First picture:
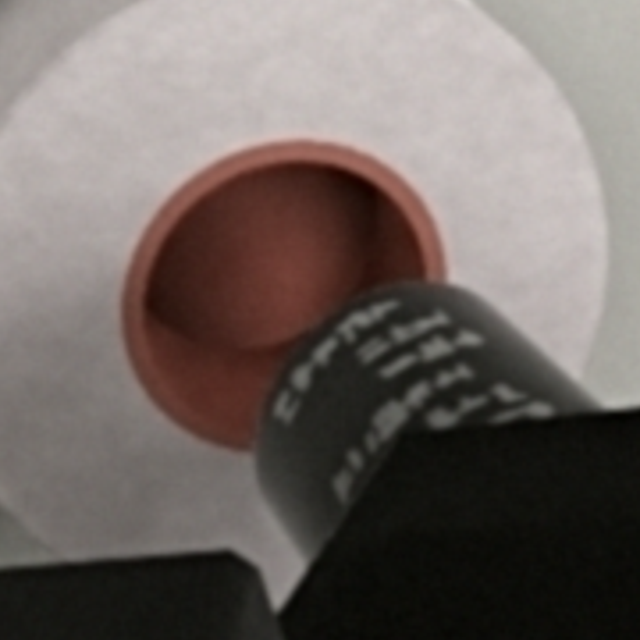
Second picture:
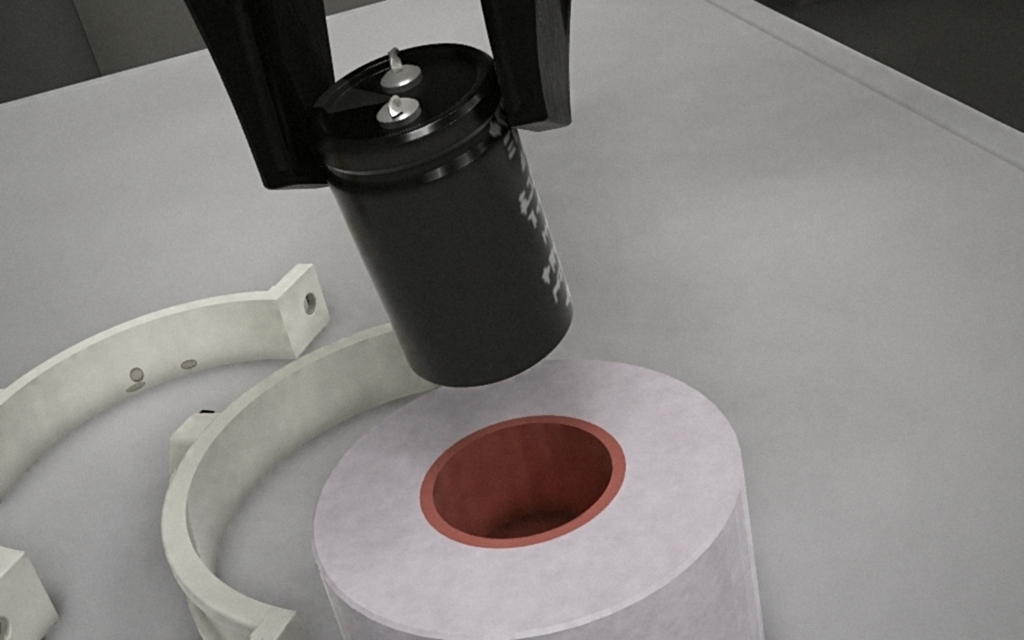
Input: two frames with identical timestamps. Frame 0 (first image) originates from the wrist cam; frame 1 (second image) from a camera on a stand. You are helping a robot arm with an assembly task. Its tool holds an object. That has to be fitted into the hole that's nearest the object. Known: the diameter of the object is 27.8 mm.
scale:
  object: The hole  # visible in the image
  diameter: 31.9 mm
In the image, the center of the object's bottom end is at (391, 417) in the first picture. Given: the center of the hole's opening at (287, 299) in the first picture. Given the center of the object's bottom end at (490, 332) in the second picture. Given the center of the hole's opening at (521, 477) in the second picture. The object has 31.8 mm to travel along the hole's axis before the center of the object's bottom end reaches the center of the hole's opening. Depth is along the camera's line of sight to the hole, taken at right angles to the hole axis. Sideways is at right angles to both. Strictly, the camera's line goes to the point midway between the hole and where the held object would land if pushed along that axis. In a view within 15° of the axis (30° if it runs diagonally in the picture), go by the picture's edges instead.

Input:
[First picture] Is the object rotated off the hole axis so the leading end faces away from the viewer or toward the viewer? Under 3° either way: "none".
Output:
Toward
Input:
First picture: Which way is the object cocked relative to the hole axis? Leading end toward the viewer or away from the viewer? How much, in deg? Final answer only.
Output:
Toward, 5°
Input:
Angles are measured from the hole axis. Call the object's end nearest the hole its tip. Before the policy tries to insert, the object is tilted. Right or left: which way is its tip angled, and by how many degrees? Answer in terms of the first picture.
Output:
Left, 7 degrees
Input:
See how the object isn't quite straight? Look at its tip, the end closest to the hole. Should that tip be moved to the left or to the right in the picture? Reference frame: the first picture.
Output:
Right
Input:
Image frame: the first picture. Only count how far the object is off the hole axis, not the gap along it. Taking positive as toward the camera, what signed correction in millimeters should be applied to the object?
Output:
-0.9 mm
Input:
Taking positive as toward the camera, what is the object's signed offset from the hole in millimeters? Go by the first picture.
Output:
+0.9 mm
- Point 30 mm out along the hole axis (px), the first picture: (355, 434)
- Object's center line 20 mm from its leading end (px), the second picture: (452, 231)
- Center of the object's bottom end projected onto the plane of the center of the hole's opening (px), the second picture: (527, 489)
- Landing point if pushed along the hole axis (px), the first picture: (313, 275)
